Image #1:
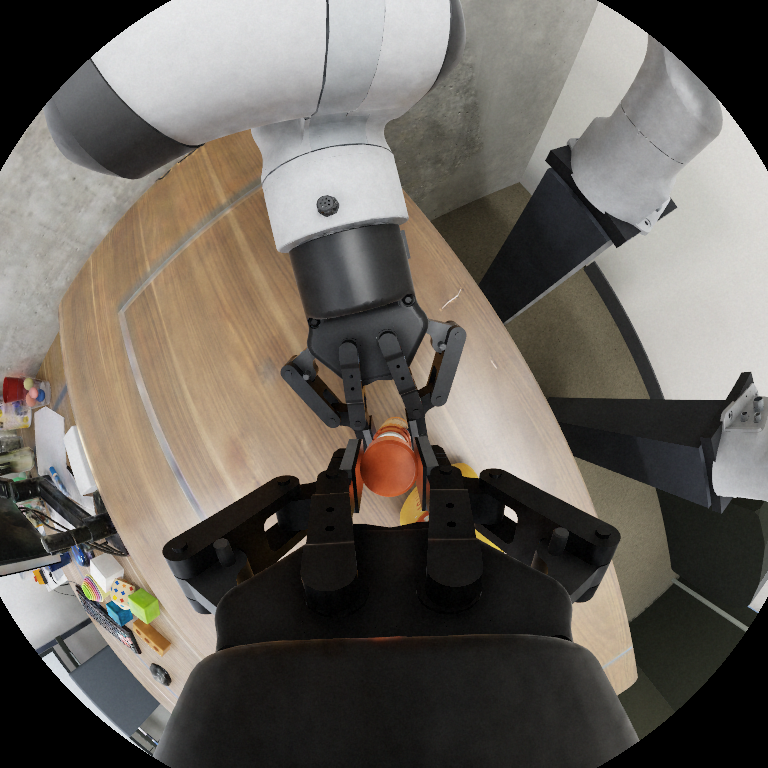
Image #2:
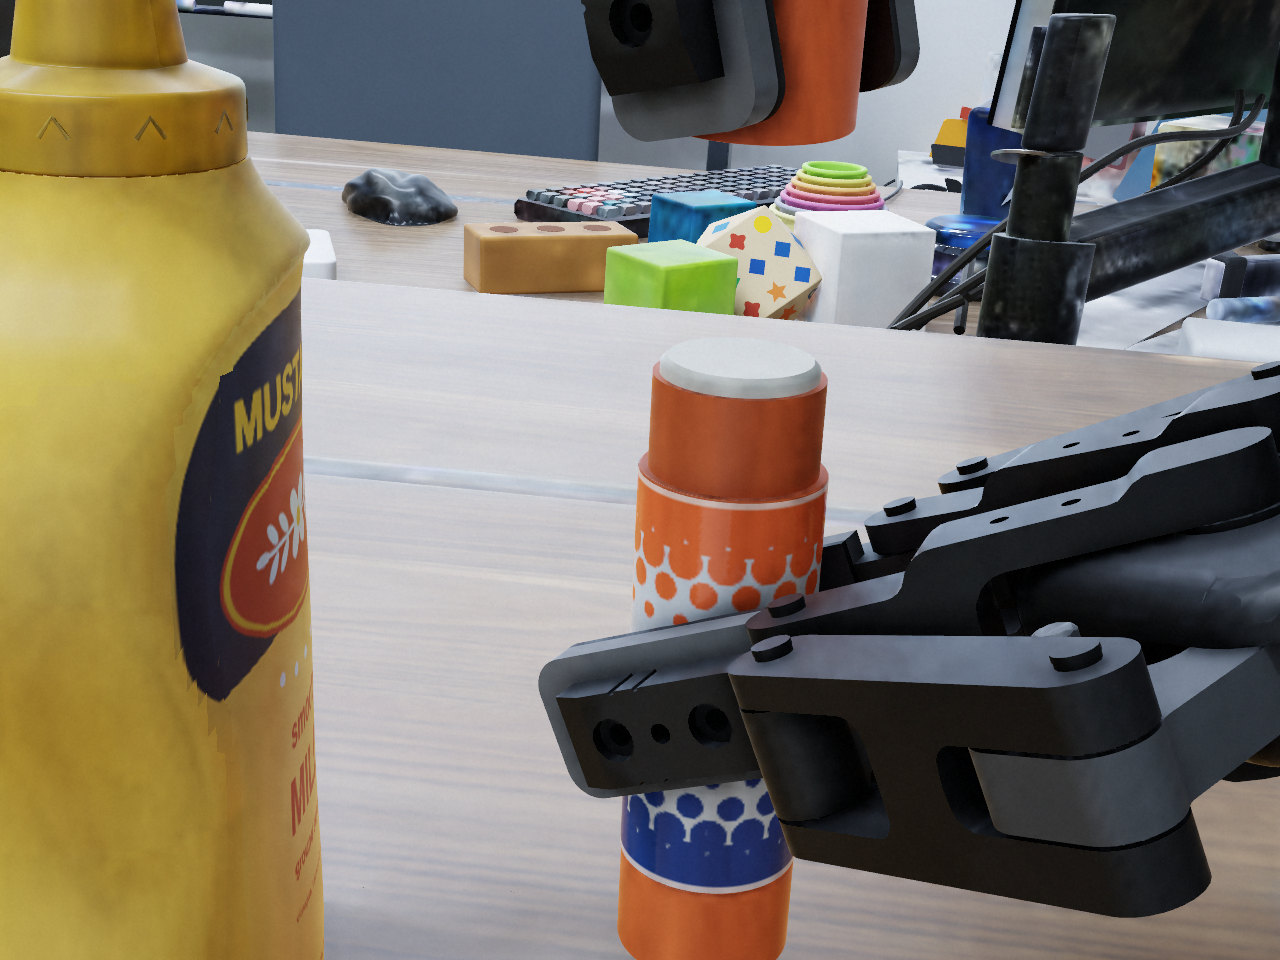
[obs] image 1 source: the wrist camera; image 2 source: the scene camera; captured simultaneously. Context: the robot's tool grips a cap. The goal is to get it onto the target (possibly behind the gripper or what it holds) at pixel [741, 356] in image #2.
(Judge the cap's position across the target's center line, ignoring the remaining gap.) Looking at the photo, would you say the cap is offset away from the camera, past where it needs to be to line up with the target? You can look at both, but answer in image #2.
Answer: No
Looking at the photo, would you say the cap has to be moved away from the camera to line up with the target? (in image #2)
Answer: Yes
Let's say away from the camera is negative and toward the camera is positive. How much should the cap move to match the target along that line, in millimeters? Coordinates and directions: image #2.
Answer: -1.2 mm
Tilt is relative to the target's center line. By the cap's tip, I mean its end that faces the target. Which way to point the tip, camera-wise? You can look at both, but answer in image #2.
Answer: Toward the camera.
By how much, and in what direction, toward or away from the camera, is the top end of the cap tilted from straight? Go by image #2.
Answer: 5.6° toward the camera
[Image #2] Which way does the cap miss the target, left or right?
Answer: left
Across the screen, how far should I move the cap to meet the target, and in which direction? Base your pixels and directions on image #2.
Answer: 1.0 mm to the right
